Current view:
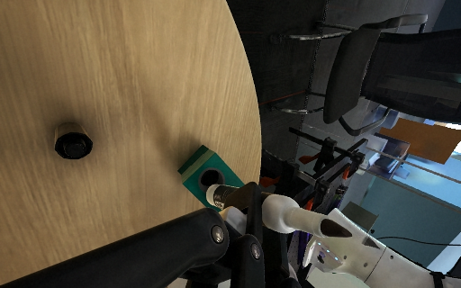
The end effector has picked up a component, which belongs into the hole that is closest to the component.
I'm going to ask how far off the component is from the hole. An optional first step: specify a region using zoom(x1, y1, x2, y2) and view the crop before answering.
zoom(170, 150, 270, 250)
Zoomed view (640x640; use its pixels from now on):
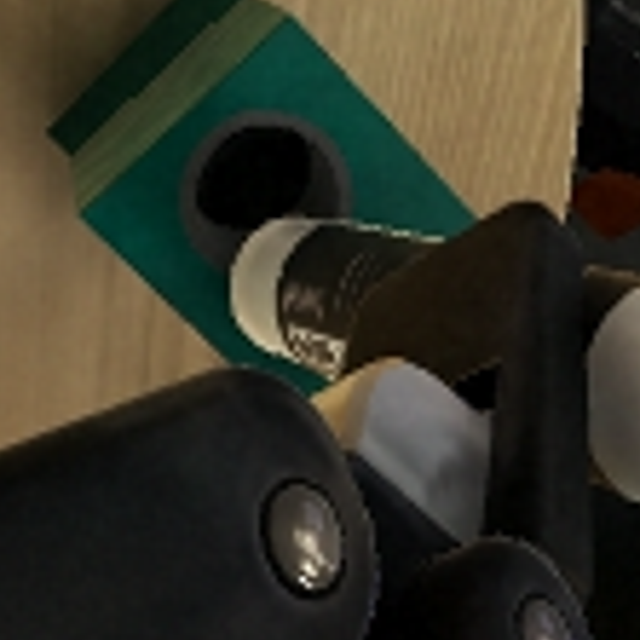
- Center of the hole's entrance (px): (270, 194)
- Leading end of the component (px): (293, 283)
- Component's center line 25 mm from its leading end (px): (371, 305)
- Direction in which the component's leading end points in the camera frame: [-0.43, 0.12, 0.89]
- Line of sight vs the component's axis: 22.4 deg
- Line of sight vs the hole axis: 17.6 deg
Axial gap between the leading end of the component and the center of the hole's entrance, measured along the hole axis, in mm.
Can't tell exactly at this size: probably 0 to 15 mm. A closer look would help.
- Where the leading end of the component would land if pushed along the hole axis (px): (286, 272)
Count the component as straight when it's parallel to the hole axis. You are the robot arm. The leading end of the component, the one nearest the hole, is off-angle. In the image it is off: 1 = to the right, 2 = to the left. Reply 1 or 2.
2
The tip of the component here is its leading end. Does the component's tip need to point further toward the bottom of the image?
No
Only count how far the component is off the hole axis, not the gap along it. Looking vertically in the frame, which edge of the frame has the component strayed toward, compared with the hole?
The bottom edge
